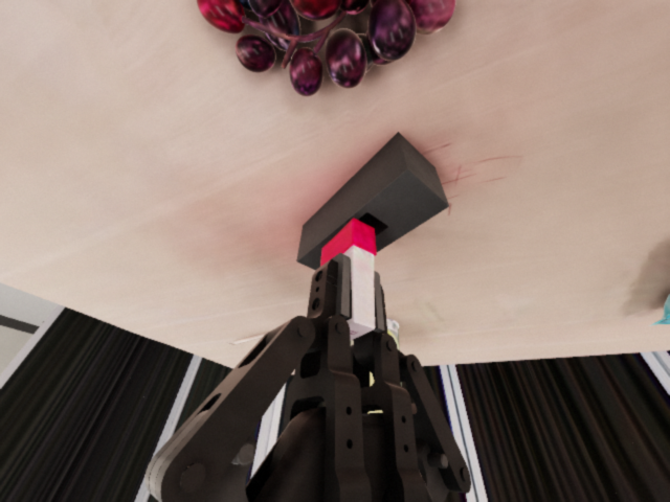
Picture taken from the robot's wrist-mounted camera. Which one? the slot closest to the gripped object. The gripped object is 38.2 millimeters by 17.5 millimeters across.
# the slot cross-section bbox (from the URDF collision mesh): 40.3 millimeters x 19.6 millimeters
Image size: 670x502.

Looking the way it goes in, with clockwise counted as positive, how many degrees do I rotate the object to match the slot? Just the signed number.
+6
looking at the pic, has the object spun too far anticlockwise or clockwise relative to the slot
anticlockwise
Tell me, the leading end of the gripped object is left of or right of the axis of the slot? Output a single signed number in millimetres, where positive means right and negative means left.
-7
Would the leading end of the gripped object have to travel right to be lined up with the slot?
yes
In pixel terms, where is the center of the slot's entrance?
(356, 235)
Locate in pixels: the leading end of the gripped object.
(347, 239)
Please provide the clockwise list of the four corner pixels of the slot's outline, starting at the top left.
(327, 243), (367, 211), (389, 226), (348, 255)
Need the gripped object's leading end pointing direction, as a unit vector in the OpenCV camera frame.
[0.05, -0.79, 0.61]
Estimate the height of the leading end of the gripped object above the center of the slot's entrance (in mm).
3 mm
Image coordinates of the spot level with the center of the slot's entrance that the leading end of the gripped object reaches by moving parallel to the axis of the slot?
(347, 235)
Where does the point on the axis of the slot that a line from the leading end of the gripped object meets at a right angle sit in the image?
(356, 239)
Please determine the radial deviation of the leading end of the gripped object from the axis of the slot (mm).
7 mm
